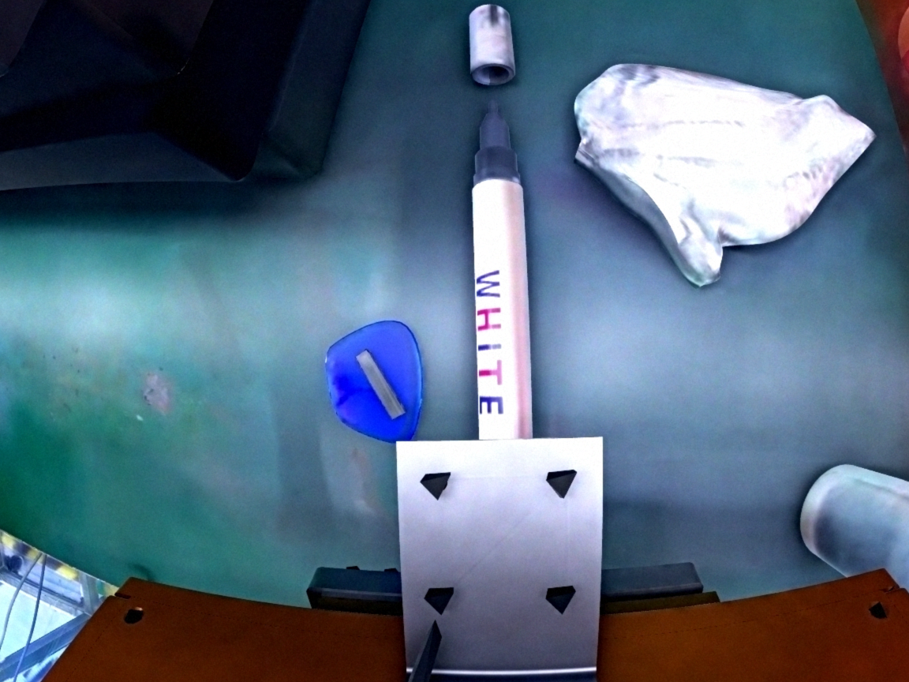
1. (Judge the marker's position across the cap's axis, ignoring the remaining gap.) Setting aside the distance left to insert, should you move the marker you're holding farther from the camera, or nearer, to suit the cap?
Nearer
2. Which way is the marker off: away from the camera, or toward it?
away
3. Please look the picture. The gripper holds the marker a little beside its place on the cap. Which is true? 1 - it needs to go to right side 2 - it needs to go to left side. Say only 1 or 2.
1
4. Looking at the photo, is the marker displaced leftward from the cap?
Yes
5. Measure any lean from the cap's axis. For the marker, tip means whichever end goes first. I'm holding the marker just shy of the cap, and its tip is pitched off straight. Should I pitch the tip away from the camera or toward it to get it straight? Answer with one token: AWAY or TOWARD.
TOWARD
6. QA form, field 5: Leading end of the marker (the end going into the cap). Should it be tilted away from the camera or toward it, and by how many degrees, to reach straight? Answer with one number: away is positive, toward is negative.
-2.8°
